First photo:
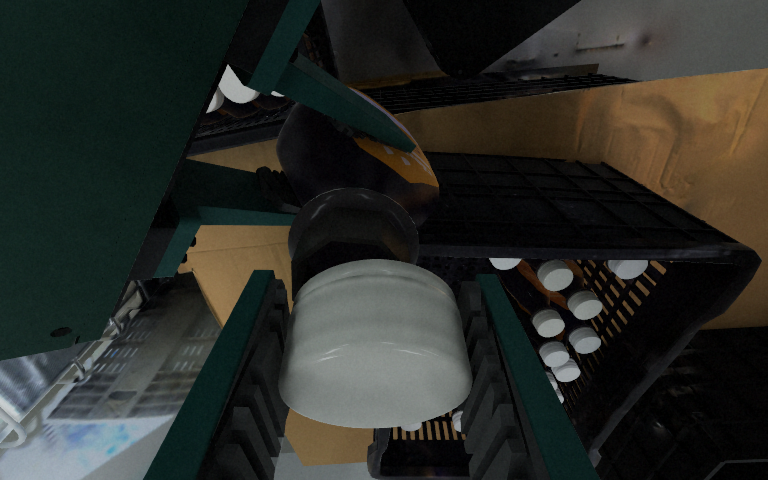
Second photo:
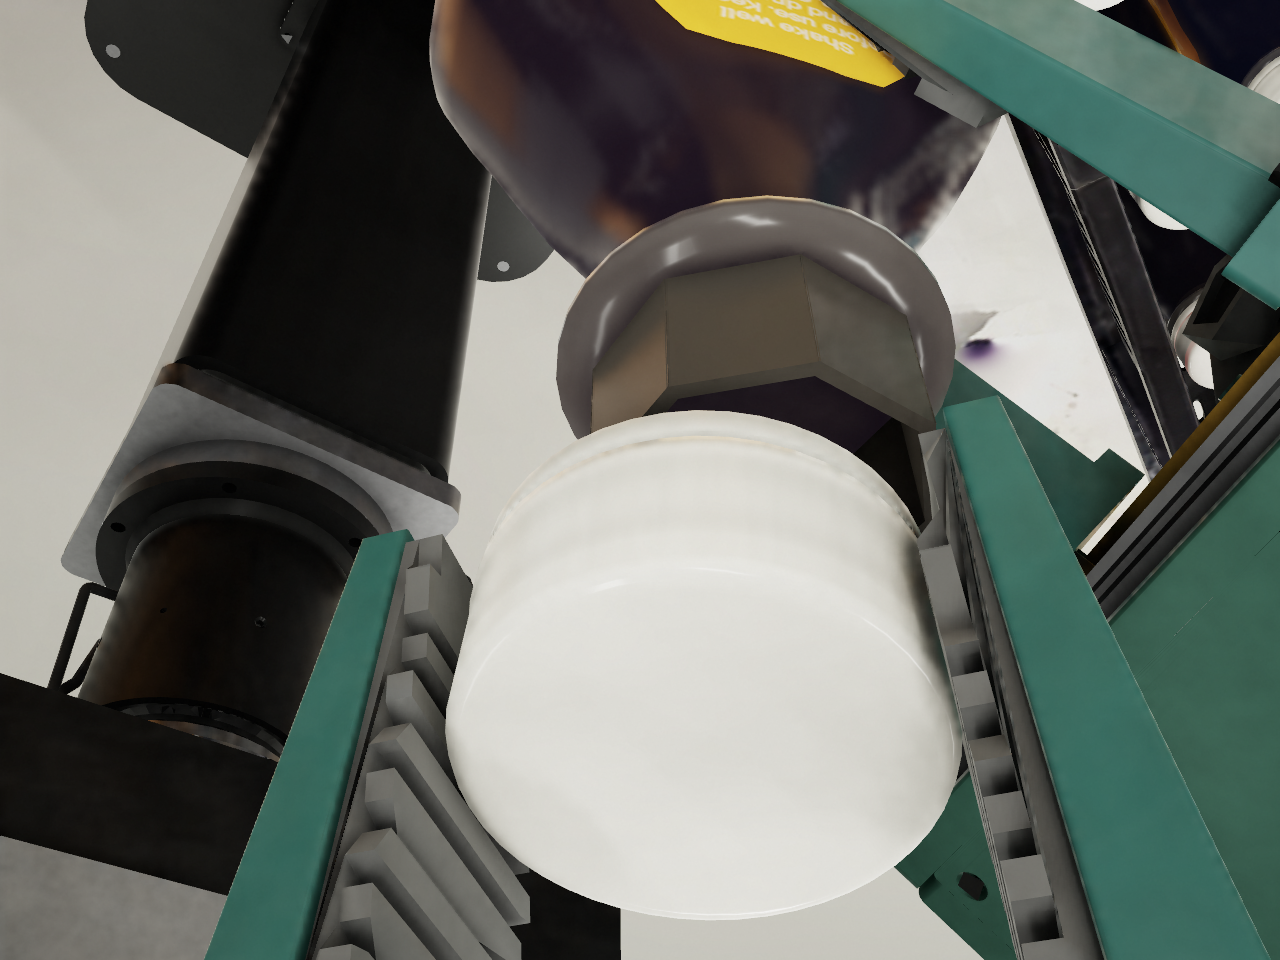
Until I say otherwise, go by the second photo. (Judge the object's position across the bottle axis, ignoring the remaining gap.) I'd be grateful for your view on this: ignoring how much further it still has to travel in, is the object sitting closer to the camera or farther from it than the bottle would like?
farther
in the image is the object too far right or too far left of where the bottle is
too far left
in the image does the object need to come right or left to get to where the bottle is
right
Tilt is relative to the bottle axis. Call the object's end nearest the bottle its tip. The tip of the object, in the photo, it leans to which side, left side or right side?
right
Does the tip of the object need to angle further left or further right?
Further left
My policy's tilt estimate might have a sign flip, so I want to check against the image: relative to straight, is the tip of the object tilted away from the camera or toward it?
The tip is tilted away from the camera.
